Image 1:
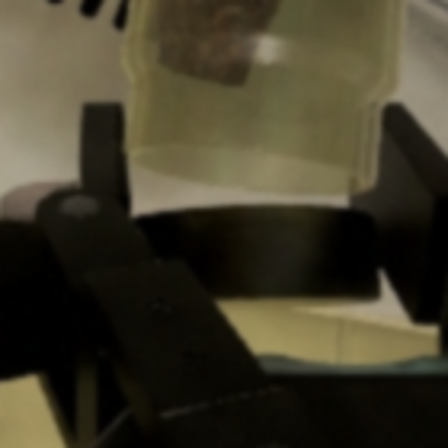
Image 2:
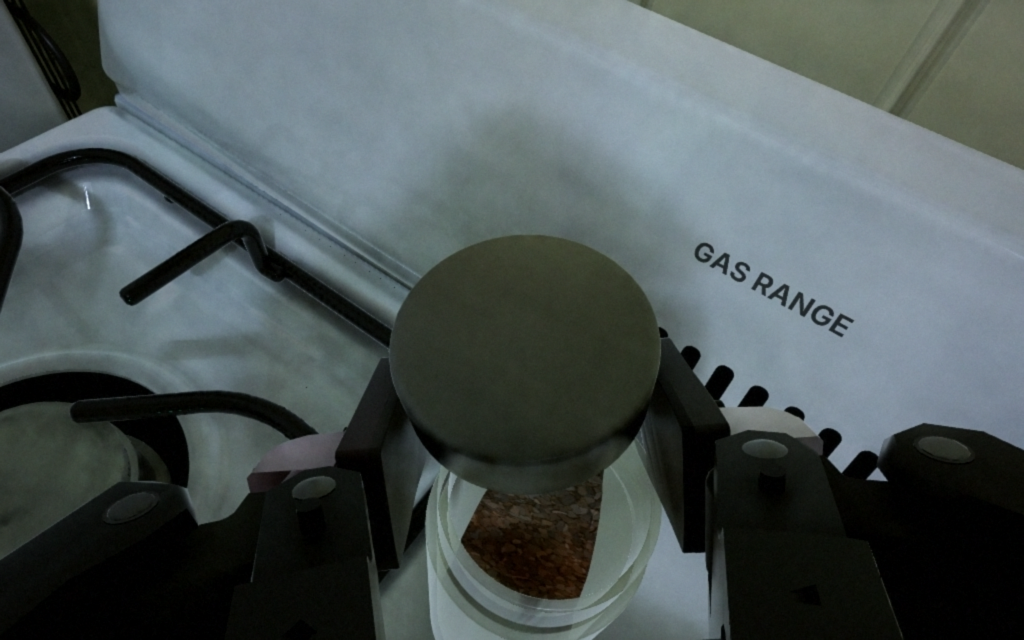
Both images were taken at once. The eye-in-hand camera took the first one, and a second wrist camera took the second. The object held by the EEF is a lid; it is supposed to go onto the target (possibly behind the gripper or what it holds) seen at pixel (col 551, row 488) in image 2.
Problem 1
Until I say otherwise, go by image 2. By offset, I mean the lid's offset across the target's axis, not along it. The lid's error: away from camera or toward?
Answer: Away from the camera.
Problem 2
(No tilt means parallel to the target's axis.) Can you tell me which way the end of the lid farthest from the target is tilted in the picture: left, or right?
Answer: Left
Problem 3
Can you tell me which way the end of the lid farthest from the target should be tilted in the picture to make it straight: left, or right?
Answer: Right
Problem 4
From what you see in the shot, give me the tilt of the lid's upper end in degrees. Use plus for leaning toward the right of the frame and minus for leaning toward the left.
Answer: -8°
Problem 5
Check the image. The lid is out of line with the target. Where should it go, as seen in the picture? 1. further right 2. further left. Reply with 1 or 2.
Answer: 1
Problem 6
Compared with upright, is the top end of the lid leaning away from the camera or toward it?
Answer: toward
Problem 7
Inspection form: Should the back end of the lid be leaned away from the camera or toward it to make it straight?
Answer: The back end should be leaned 5° away from the camera.
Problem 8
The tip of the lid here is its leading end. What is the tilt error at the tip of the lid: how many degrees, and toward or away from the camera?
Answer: 5° away from the camera
